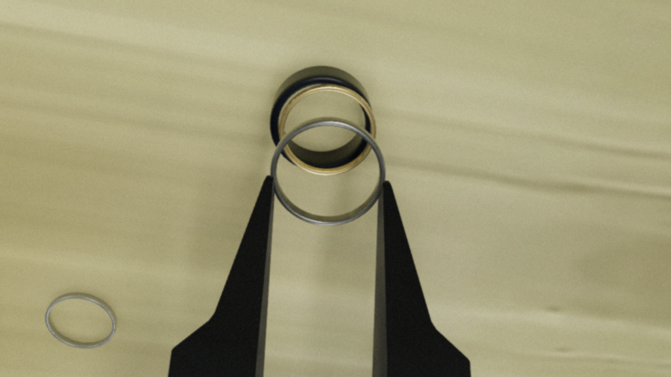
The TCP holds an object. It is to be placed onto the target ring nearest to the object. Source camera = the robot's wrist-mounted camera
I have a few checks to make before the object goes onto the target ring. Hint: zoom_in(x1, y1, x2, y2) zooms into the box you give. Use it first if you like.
zoom_in(230, 10, 470, 250)
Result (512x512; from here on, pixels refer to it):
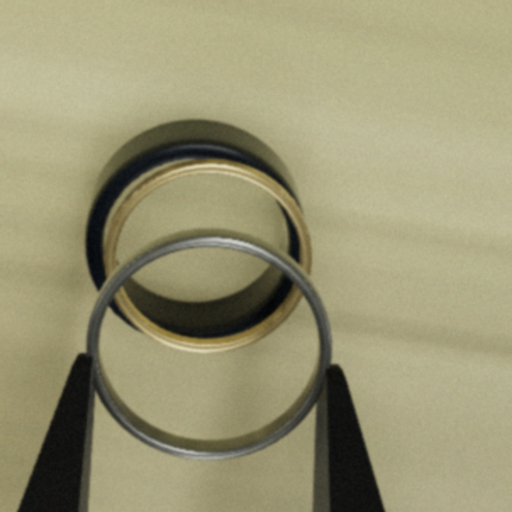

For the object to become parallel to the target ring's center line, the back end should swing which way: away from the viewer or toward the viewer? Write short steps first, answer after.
If it were straight, the object would be seen about 28° from end-on
It's seen about 23° from end-on
Its back end leans 28 - 23 = 5° toward the viewer, so its leading end points away from the viewer
Final answer: Away

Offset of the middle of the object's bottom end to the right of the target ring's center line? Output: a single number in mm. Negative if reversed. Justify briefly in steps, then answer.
Leading end at (209,341), target ring at (208,262)
Gap along the axis ≈ 22.9 mm
Pushed straight on, it lands at (204,237)
Its miss has a component of 3.2 px to the left
Scale that way ≈ 9.82 px/mm
Offset = 3.2 / 9.82 = 0.3 mm
Final answer: -0.3

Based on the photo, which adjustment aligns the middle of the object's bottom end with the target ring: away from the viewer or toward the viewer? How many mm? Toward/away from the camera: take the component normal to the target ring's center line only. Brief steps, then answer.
Leading end at (209,341), target ring at (208,262)
Gap along the axis ≈ 22.9 mm
Pushed straight on, it lands at (204,237)
Its miss has a component of 25.2 px toward the viewer
Scale that way ≈ 9.0 px/mm
Offset = 25.2 / 9.0 = 2.8 mm
Final answer: 2.8 mm away

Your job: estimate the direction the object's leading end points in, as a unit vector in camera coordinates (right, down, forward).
[-0.01, -0.42, 0.91]
